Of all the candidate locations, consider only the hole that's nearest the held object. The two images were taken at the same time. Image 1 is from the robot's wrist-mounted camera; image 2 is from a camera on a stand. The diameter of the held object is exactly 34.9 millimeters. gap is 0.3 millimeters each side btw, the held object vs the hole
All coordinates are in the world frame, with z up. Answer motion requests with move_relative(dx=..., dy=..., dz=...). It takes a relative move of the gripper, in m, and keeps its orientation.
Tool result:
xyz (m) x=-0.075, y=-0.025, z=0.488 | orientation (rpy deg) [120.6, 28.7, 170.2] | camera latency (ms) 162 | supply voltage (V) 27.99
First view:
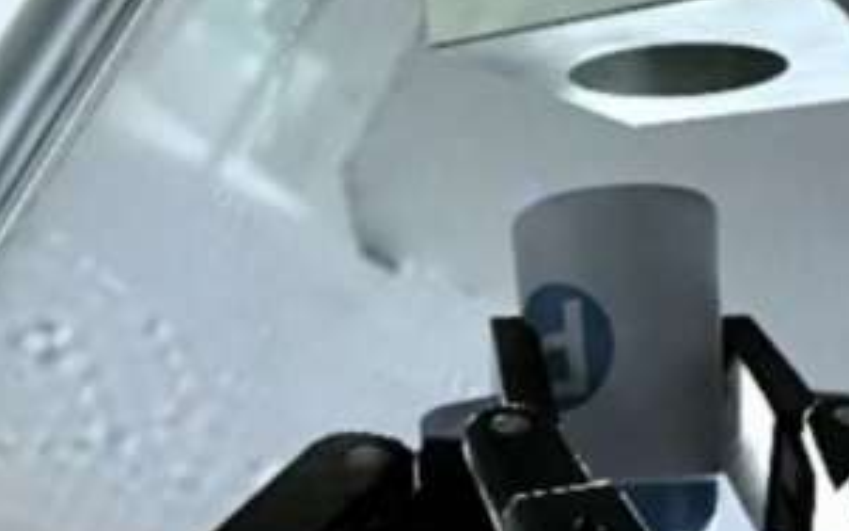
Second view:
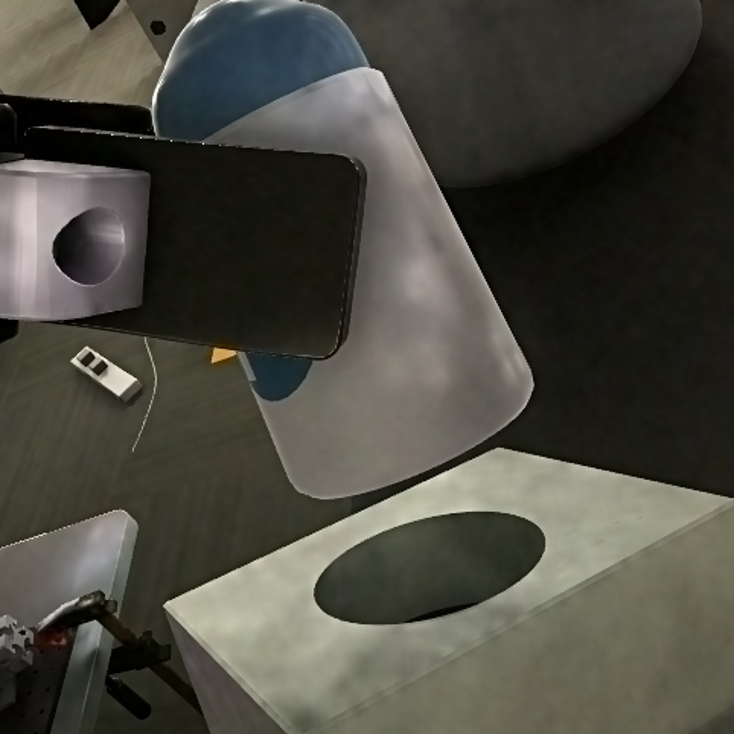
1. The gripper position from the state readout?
x=-0.075, y=-0.025, z=0.488

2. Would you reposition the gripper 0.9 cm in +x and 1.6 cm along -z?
move_relative(dx=0.009, dy=0.000, dz=-0.016)

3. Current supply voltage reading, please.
27.99 V
